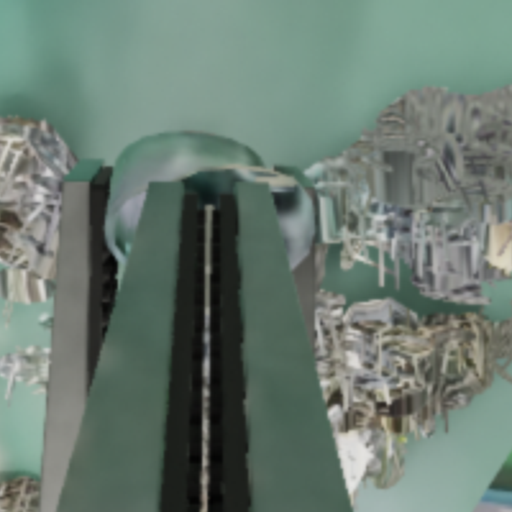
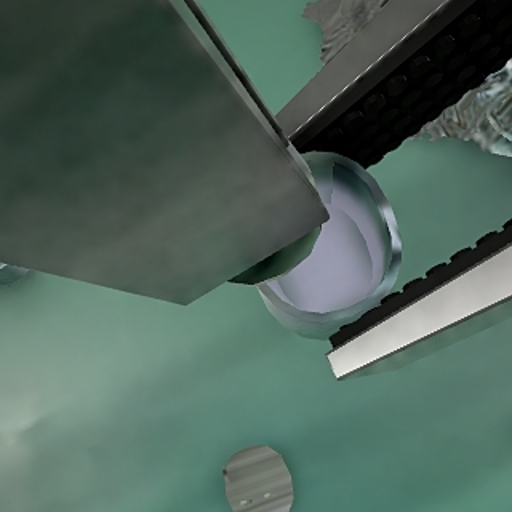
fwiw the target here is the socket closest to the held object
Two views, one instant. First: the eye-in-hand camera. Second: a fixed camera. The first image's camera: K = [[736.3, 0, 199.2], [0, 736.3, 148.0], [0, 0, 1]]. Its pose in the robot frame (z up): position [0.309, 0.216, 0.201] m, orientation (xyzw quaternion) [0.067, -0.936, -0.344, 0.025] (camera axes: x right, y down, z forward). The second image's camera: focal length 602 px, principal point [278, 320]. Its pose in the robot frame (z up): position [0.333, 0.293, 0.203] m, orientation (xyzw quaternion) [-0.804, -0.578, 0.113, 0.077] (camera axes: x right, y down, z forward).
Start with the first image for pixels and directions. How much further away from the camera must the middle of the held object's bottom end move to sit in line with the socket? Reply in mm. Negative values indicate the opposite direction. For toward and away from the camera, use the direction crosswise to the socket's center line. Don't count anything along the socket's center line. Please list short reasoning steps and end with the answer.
The first image: leading end at [233, 223], socket at [188, 234]
The second image: leading end at [248, 204], socket at [318, 233]
Let g be the gap along the axis, d the offset away from the first image's camera, and s the offset to the right in the first image
s ≈ 7.0 mm
In the first image it looks -1.6 mm out along the axis: 0.73 g + 0.68 d - 0.03 s = -1.6
In the second image it looks -9.8 mm across the axis (right is positive): 0.91 d - 0.41 s = -9.8
Solving: g = 5.2 mm, d = -7.6 mm
Answer: +7.6

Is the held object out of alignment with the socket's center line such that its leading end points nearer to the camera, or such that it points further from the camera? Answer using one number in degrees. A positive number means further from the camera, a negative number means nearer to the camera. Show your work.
Leading end at [233, 223]
10 mm back along its center line: [235, 263]
If it were straight, that would be at [236, 276]
The difference has a component of 11.1 px nearer to the camera
At about 4.77 px/mm, that's 11.1 / 4.77 = 2.3 mm
Its rear end leans asin(2.3 / 10) = 13° that way, so its leading end points further from the camera
Answer: +13

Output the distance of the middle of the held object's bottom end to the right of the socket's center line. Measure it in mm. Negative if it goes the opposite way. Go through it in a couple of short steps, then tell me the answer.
Leading end at [233, 223], socket at [188, 234]
Gap along the axis ≈ 5.0 mm
Pushed straight in, it lands at [232, 200]
Its miss has a component of 44.8 px to the right
Scale that way ≈ 6.36 px/mm
Offset = 44.8 / 6.36 = 7.0 mm
Answer: +7.0

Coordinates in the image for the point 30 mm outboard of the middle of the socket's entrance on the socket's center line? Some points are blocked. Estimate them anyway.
[185, 404]

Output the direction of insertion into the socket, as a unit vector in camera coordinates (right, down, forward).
[0.00, -0.65, 0.76]

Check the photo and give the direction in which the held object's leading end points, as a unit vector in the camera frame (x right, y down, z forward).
[0.02, -0.45, 0.89]

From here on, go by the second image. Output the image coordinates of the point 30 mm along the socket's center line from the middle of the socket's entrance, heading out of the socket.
[310, 115]

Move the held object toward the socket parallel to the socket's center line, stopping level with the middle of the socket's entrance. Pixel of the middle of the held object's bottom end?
[252, 218]

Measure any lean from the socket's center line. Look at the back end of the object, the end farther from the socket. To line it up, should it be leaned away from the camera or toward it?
Away

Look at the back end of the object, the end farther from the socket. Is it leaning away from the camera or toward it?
Toward it
